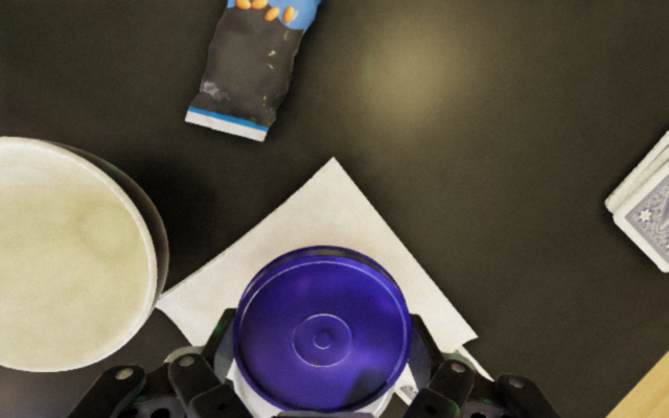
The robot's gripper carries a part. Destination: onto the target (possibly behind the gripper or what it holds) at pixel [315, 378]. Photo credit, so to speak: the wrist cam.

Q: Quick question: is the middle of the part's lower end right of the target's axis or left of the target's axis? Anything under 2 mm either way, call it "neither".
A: right
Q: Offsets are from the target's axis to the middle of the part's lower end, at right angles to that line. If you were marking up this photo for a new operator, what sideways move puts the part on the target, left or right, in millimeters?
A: Left, 3.7 mm
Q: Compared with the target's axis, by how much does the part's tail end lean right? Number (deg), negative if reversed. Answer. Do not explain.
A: 0
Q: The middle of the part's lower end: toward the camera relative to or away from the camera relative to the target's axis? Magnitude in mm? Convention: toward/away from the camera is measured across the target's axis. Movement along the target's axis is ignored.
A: toward, 30.8 mm
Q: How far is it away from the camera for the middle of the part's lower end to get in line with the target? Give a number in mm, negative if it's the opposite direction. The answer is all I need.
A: 30.8
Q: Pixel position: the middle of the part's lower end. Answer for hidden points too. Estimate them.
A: (323, 327)
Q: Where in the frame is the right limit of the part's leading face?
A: (408, 325)
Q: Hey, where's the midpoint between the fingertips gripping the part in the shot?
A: (323, 314)
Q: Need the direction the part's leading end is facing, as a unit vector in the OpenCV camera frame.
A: [-0.04, -0.20, 0.98]
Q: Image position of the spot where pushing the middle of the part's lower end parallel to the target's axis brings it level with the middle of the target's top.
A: (323, 326)
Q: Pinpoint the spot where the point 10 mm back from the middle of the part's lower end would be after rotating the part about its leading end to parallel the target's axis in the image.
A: (323, 338)
